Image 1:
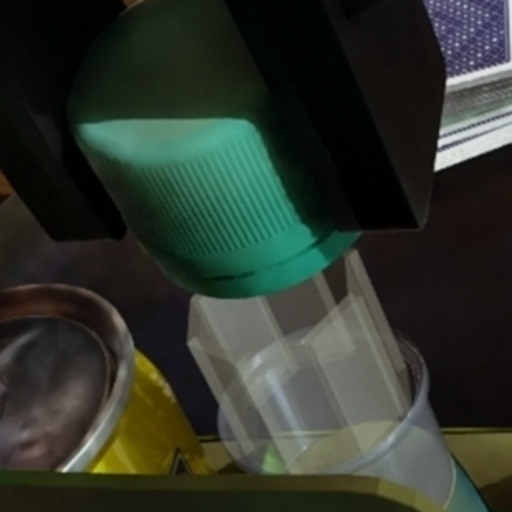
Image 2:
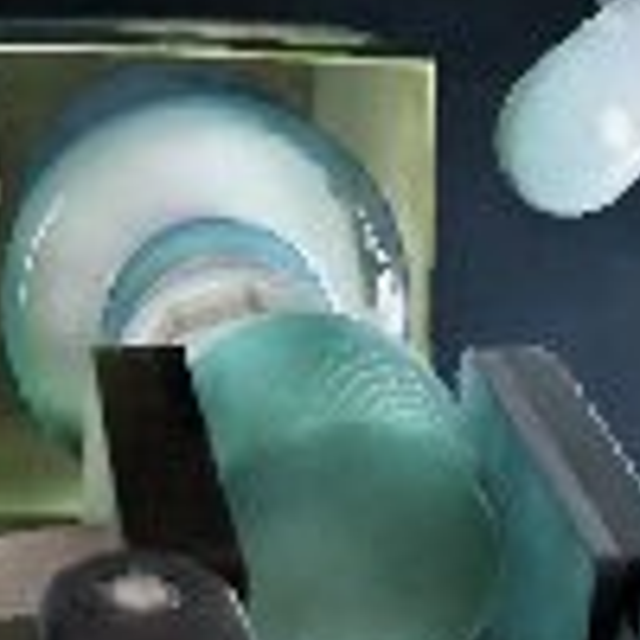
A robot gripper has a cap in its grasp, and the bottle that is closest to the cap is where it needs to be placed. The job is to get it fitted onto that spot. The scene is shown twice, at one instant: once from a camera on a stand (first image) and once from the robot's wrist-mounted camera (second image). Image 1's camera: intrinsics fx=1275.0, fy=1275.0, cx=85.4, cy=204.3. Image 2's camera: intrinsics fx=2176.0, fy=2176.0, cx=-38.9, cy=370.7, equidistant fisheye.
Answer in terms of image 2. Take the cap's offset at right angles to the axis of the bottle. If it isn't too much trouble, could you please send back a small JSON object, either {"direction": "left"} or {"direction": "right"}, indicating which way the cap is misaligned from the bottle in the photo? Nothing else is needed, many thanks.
{"direction": "right"}
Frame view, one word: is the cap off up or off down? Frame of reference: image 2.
up
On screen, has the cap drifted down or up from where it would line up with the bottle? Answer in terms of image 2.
Up
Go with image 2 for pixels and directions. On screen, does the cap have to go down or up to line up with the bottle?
Down
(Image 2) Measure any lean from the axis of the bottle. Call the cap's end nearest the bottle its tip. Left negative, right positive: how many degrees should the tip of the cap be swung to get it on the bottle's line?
4°
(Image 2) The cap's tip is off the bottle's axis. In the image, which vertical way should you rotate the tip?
Down
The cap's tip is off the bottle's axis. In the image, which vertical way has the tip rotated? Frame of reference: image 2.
Up
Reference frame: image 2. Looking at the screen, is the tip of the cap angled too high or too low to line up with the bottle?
Too high
